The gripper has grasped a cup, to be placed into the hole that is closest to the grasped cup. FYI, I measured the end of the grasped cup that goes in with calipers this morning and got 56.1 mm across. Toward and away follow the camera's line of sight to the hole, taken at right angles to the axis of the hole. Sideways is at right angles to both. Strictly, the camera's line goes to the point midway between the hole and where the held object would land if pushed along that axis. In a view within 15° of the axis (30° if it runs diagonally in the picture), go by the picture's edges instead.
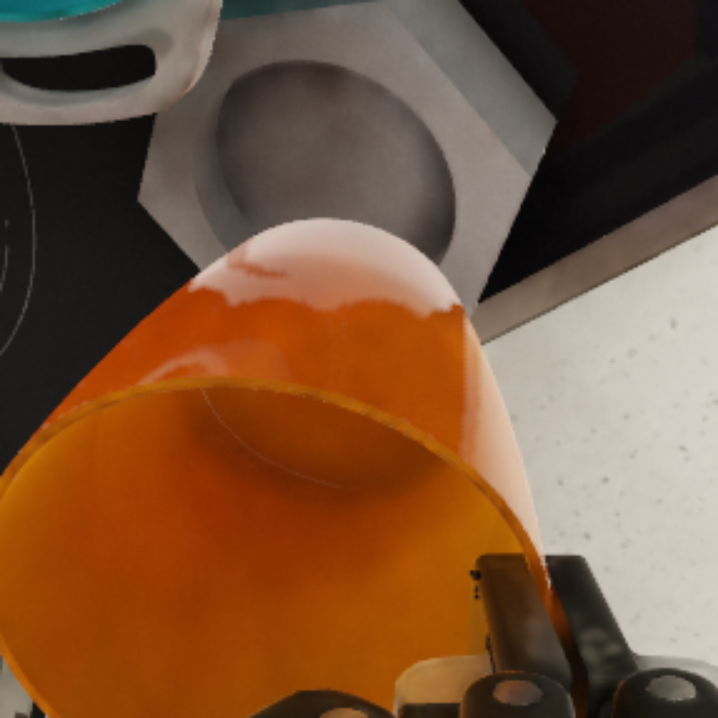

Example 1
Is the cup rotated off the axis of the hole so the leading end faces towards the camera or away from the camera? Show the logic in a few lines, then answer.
Leading end at (332, 342)
50 mm back along its center line: (288, 504)
If it were straight, that would be at (223, 521)
The difference has a component of 43.6 px towards the camera
At about 4.32 px/mm, that's 43.6 / 4.32 = 10.1 mm
Its rear end leans asin(10.1 / 50) = 12° that way, so its leading end points away from the camera
Final answer: away
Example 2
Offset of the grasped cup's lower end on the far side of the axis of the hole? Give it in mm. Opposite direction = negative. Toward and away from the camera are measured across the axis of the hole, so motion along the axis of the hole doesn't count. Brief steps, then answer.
Leading end at (332, 342), hole at (319, 191)
Gap along the axis ≈ 32.6 mm
Pushed straight in, it lands at (386, 254)
Its miss has a component of 15.5 px away from the camera
Scale that way ≈ 4.01 px/mm
Offset = 15.5 / 4.01 = 3.9 mm
Final answer: +3.9
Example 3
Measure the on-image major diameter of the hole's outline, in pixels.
280
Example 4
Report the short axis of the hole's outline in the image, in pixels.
229
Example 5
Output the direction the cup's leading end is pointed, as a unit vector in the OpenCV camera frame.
[0.17, -0.44, 0.88]
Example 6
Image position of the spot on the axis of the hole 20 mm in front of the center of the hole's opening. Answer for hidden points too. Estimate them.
(283, 239)
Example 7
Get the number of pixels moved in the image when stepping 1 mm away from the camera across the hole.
4.0
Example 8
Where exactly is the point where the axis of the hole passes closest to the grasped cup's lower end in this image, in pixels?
(258, 273)
